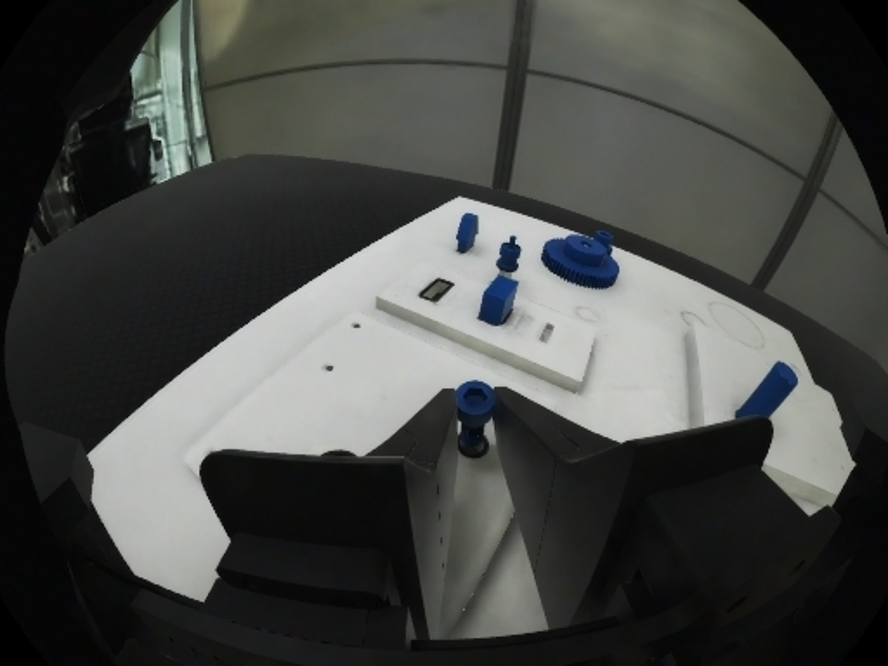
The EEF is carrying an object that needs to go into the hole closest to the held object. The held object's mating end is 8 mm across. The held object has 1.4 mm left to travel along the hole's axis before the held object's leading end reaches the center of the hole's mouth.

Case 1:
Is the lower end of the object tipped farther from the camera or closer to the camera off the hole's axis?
farther

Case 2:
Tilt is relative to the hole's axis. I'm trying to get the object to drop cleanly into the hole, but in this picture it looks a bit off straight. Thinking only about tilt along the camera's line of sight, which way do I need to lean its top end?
Away from the camera

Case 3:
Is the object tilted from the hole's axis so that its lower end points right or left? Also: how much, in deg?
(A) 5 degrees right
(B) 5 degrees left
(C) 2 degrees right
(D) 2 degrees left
A

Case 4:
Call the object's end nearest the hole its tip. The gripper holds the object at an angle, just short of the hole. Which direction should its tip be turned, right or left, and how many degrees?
Left, 5 degrees

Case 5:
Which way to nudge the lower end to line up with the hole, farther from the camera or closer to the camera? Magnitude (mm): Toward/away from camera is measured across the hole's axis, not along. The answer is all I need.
closer, 1.4 mm

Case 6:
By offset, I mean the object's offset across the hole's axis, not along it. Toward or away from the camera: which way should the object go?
Toward the camera
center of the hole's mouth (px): (472, 443)
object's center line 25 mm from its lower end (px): (474, 401)
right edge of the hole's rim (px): (484, 446)
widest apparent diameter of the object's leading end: 22 px
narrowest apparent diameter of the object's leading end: 20 px
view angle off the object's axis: 26 degrees
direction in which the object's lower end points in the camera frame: [0.03, 0.68, 0.73]
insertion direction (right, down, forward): [-0.10, 0.76, 0.64]
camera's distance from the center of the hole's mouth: 13.2 cm
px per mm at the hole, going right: 2.7
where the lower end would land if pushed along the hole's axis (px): (471, 439)
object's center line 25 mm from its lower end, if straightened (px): (484, 394)
